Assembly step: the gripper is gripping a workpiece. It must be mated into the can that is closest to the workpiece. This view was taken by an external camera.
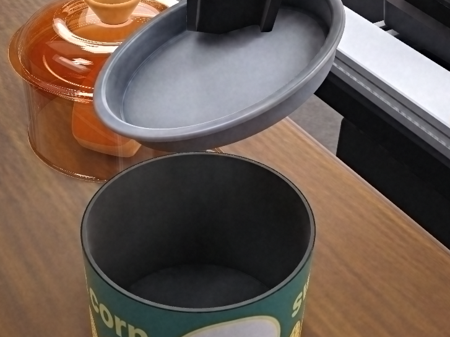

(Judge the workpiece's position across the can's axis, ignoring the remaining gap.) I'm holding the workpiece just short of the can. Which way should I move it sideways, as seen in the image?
Left.
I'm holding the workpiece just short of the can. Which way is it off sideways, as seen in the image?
Right.
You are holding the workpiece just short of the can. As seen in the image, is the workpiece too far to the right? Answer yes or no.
Yes
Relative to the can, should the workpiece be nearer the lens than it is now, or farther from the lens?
Nearer
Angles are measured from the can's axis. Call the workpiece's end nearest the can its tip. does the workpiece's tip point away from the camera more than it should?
yes
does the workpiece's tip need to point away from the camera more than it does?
no
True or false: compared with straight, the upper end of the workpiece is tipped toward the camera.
True
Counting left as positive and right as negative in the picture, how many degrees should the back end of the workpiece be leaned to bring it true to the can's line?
-22.6°
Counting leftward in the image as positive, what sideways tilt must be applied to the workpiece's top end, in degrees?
-22.6°
